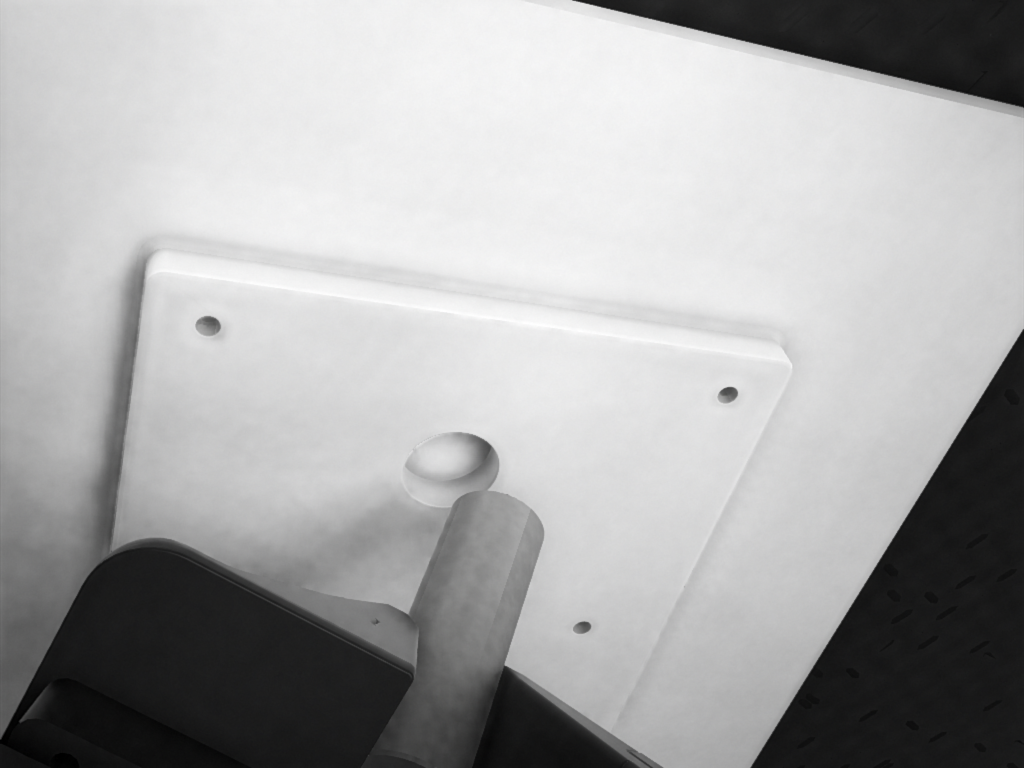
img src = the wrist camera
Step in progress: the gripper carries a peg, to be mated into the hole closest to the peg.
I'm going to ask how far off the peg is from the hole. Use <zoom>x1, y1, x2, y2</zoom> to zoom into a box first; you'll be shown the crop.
<zoom>180, 178, 770, 768</zoom>
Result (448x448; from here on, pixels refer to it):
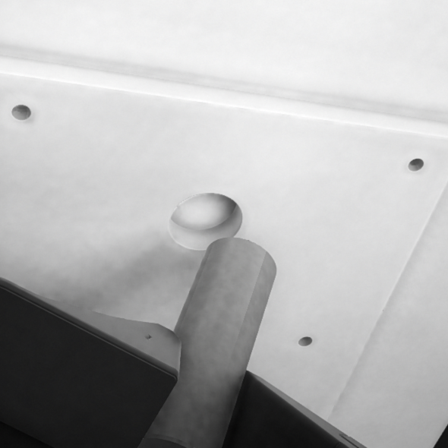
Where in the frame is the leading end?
(241, 262)
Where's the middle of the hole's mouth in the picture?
(205, 222)
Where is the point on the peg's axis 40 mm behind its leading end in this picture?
(184, 419)
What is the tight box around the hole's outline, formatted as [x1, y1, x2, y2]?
[169, 193, 241, 249]
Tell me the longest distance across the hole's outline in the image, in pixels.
74 px
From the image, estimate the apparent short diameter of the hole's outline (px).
55 px
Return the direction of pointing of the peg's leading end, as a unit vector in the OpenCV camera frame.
[0.25, -0.64, 0.73]
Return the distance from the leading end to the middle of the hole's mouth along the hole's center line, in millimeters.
17 mm
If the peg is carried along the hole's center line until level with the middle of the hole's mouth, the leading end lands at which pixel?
(228, 210)
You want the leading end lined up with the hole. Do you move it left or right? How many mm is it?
Left, 6 mm
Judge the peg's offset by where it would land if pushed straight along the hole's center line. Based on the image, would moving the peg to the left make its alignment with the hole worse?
No
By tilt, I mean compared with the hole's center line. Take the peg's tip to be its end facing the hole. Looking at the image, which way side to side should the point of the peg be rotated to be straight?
Left
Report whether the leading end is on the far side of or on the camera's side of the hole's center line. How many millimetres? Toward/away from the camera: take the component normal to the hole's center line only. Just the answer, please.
Camera's side, 2 mm
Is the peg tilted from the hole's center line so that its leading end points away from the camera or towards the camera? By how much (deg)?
0°
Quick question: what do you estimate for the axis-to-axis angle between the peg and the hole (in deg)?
25°
